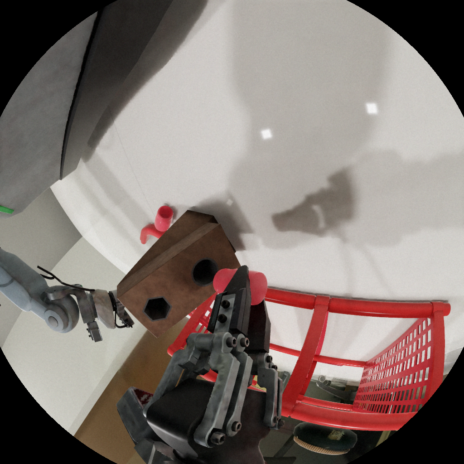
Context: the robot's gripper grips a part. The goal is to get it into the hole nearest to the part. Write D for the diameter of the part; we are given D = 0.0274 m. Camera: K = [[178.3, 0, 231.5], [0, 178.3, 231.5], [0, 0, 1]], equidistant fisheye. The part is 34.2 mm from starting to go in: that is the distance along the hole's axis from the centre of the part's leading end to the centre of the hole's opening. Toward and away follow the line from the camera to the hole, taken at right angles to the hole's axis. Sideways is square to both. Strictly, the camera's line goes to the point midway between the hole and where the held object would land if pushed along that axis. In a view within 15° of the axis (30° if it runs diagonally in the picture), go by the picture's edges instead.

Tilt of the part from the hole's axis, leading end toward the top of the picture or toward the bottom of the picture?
down
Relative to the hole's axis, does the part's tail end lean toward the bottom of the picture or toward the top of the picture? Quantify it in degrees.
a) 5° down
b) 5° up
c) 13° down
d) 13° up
d
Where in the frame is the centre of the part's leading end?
[222, 281]
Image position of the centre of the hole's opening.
[205, 272]
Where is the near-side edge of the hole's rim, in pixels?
[195, 265]
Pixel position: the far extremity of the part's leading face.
[230, 286]
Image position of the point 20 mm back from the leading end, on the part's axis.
[238, 284]
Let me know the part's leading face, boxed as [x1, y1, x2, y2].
[213, 268, 232, 293]
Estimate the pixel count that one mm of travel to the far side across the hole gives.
0.8
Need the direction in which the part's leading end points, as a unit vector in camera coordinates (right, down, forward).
[-0.70, 0.05, 0.71]
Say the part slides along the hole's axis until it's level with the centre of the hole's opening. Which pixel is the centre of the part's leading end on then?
[206, 270]
